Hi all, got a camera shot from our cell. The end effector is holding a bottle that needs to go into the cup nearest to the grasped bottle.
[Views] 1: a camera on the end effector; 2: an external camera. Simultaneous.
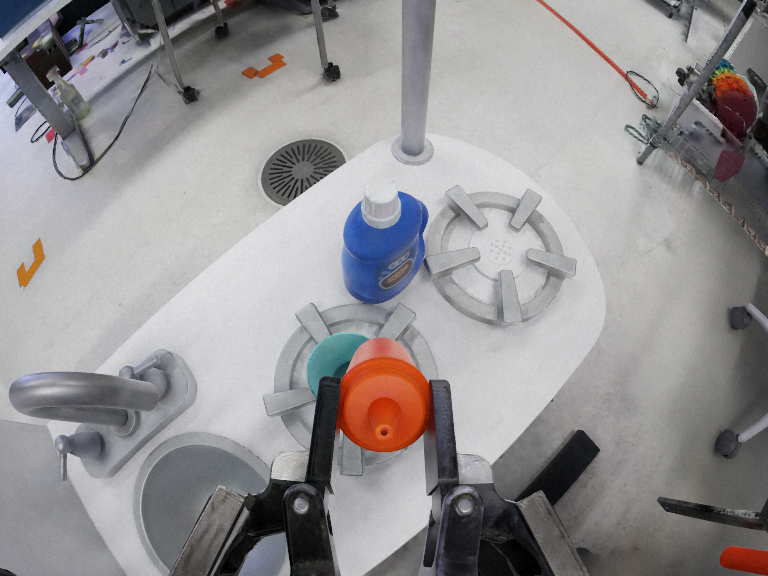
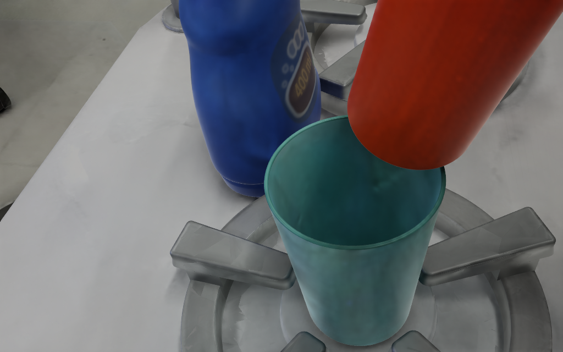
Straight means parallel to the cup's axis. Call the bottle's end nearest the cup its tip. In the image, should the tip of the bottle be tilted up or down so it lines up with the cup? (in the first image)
down
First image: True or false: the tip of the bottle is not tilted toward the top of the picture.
False
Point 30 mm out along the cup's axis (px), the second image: [348, 87]
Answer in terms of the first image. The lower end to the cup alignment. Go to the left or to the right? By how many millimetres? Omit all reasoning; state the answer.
Left, 21.1 mm
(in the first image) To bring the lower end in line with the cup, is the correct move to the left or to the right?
Left
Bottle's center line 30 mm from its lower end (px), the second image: [446, 40]
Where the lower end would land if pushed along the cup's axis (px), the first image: [381, 369]
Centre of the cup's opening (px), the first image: [346, 371]
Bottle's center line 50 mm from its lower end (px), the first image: [382, 385]
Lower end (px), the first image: [381, 367]
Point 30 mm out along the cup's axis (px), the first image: [339, 363]
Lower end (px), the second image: [409, 115]
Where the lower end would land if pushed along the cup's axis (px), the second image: [408, 135]
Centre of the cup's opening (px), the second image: [352, 174]
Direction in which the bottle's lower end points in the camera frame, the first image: [-0.02, 0.05, 1.00]
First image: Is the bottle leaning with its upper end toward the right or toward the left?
Its upper end is leaning toward the right.
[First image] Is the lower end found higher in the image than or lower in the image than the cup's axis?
Higher
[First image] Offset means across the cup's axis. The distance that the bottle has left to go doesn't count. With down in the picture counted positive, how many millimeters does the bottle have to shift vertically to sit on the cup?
1.3 mm
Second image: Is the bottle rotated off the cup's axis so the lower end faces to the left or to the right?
Left
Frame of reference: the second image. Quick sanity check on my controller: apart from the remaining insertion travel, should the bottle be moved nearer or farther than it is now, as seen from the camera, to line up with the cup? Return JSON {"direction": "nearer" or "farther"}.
{"direction": "nearer"}
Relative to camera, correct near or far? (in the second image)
Near
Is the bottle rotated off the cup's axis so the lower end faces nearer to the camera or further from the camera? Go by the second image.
Further
